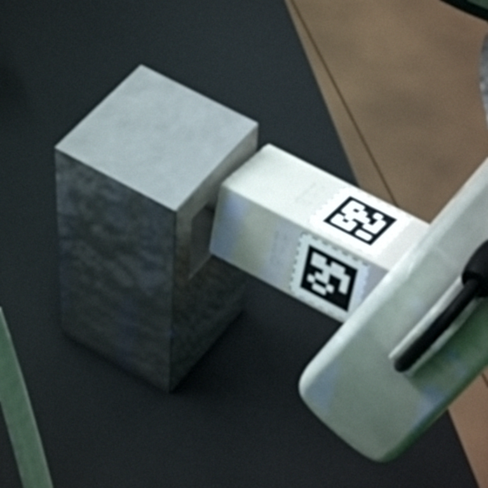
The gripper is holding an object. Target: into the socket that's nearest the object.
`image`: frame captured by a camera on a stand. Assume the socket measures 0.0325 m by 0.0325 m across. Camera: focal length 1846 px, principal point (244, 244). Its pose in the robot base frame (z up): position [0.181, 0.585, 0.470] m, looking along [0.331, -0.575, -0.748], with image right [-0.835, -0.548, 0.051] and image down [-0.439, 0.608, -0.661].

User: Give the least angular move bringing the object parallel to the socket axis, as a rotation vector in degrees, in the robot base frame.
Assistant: [0, 0, 0]
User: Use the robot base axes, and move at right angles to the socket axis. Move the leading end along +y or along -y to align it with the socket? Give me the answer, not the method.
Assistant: +y
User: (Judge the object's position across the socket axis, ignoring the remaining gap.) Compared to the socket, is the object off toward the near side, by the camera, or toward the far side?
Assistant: Toward the far side, 4 mm.
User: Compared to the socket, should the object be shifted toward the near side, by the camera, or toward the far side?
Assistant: Toward the near side, 4 mm.
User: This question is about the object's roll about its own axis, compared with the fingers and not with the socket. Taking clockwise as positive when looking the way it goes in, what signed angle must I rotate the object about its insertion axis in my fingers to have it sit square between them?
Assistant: -10°
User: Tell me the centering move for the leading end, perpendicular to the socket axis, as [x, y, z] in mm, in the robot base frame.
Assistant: [0.0, 11.3, -3.9]
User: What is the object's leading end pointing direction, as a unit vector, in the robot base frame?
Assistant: [1.00, 0.00, -0.01]
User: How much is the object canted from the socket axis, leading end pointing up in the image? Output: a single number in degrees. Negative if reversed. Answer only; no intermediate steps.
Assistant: 0
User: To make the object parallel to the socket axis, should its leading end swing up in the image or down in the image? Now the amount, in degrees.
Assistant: 0°
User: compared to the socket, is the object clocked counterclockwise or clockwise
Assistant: clockwise
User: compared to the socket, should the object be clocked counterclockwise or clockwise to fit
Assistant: counterclockwise
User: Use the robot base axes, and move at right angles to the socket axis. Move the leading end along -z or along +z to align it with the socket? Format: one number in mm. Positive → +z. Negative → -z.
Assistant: -4
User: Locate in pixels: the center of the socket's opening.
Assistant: (216, 221)
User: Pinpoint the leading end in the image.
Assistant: (238, 197)
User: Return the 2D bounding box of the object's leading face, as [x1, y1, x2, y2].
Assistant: [207, 142, 267, 252]
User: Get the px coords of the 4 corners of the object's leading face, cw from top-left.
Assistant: (220, 182), (267, 142), (254, 211), (207, 252)
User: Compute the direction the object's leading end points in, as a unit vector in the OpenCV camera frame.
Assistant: [-0.83, -0.44, 0.34]
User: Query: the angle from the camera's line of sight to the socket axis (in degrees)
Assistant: 70
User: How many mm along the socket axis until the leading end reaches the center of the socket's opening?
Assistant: 2 mm
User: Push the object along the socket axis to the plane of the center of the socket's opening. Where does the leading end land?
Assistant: (234, 195)
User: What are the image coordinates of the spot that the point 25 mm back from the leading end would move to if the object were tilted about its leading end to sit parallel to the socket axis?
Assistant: (297, 228)
